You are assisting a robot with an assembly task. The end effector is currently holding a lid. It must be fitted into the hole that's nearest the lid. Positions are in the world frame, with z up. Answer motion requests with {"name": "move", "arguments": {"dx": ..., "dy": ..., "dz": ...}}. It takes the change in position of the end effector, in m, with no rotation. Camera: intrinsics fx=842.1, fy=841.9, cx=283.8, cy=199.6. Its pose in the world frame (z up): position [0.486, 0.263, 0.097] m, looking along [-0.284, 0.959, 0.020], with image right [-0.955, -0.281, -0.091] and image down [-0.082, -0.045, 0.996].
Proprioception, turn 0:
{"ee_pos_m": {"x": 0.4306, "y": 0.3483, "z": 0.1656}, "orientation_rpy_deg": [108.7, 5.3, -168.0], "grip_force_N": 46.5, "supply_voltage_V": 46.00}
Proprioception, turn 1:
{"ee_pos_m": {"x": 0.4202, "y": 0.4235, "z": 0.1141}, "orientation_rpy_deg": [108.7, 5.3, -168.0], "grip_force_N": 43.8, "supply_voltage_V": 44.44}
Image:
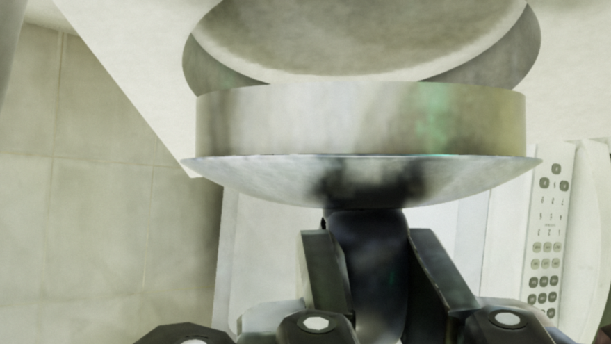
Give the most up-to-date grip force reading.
43.8 N
